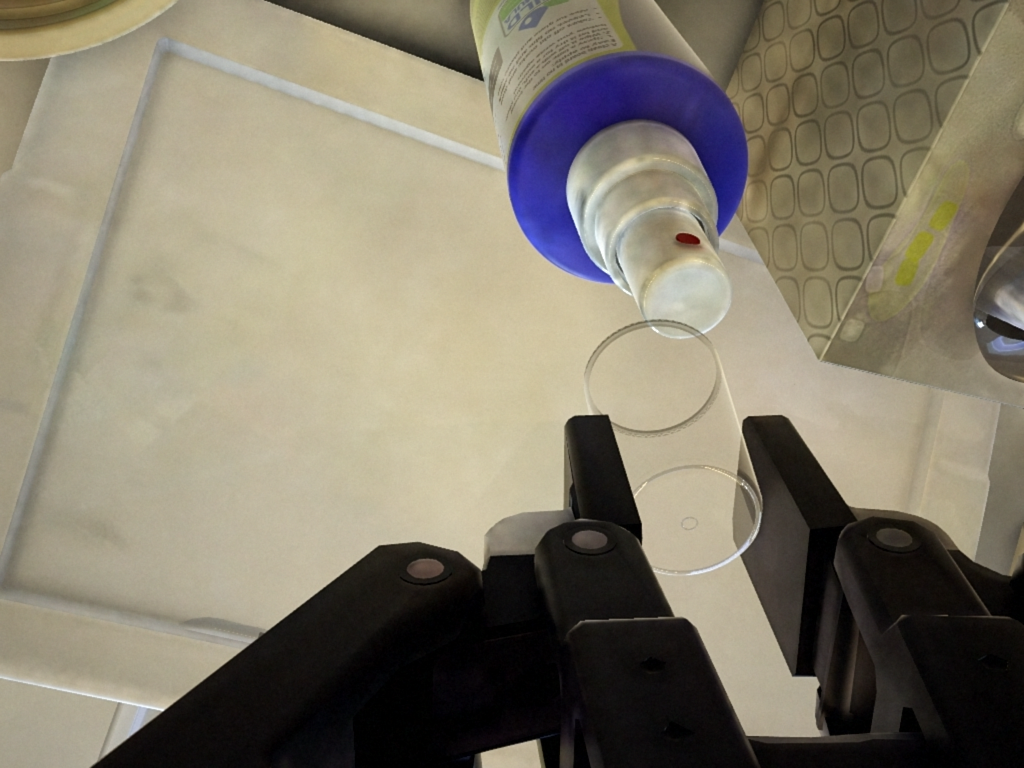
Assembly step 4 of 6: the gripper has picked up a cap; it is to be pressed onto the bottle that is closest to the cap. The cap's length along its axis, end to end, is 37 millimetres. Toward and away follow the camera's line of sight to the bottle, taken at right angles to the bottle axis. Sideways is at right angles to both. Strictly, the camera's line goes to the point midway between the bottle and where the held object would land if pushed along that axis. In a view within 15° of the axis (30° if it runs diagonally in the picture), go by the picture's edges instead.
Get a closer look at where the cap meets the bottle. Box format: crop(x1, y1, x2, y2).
crop(450, 180, 850, 580)
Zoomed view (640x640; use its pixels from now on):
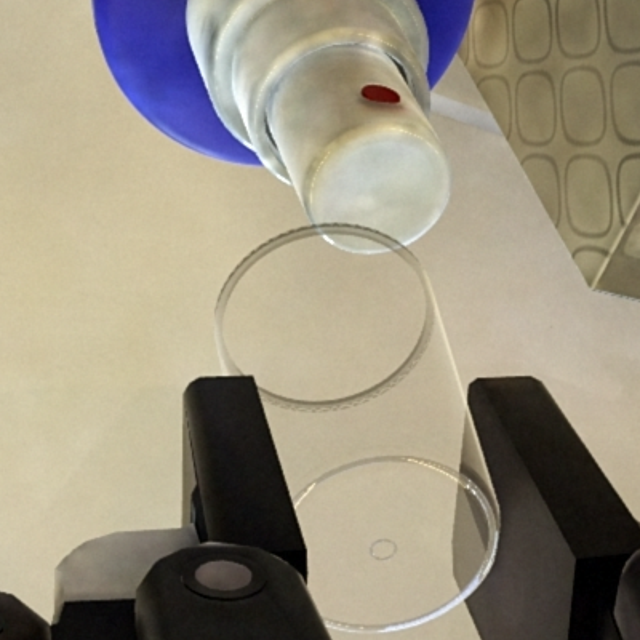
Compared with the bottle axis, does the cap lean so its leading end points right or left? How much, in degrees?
right, 3.1°
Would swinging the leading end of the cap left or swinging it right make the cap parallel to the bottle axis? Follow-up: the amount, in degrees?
left, 3.1°
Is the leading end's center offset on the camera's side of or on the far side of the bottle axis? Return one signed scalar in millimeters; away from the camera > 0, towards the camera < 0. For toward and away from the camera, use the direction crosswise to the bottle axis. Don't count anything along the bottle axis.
6
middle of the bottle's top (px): (380, 192)
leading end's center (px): (323, 318)
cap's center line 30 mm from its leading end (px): (370, 500)
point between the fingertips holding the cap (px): (355, 461)
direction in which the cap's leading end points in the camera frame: [-0.04, -0.55, 0.83]
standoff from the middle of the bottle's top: 9 mm
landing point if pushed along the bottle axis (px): (307, 272)
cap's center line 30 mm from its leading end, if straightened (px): (389, 497)
